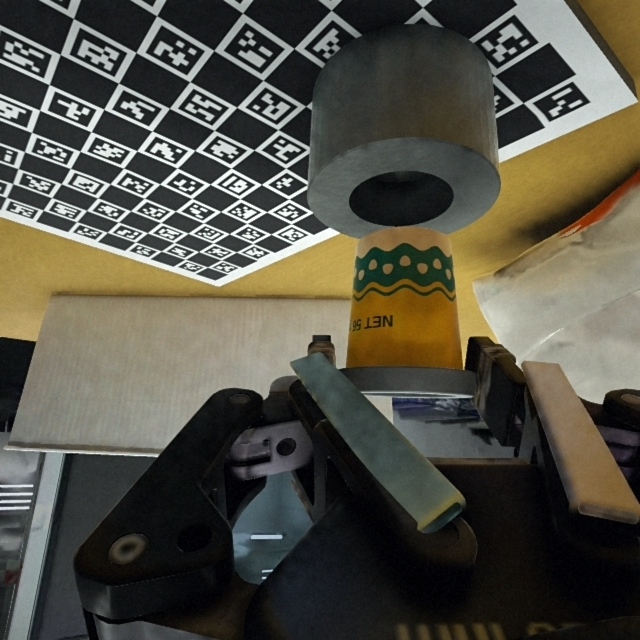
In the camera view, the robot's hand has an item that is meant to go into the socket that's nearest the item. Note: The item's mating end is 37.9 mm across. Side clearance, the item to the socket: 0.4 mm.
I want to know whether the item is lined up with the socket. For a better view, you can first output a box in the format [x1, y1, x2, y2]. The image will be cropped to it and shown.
[210, 100, 590, 480]
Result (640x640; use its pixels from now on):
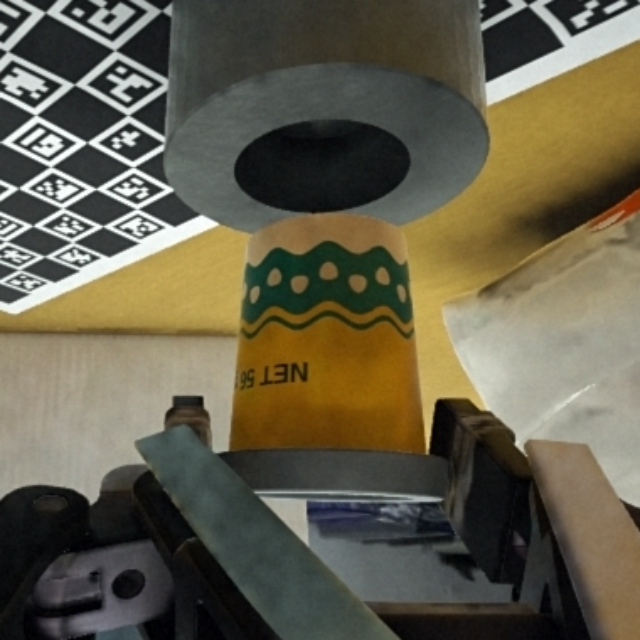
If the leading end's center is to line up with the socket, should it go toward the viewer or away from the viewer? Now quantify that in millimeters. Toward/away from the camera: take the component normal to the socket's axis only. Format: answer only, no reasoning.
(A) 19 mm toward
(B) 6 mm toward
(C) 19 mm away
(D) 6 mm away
B
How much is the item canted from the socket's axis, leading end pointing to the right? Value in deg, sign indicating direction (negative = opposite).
0.3
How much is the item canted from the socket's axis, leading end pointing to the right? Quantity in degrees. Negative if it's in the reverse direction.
0.3
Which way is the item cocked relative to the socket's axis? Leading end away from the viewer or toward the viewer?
toward
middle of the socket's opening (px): [320, 171]
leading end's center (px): [324, 243]
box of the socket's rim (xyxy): [233, 119, 410, 213]
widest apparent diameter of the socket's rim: 177 px
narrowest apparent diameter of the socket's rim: 93 px
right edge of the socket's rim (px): [410, 166]
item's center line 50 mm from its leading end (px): [325, 466]
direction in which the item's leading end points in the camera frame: [0.03, -0.98, 0.20]
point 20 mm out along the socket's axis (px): [321, 252]
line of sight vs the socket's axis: 58.9°
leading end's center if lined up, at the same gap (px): [320, 231]
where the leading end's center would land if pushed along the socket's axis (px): [324, 184]
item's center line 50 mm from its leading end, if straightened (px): [326, 463]
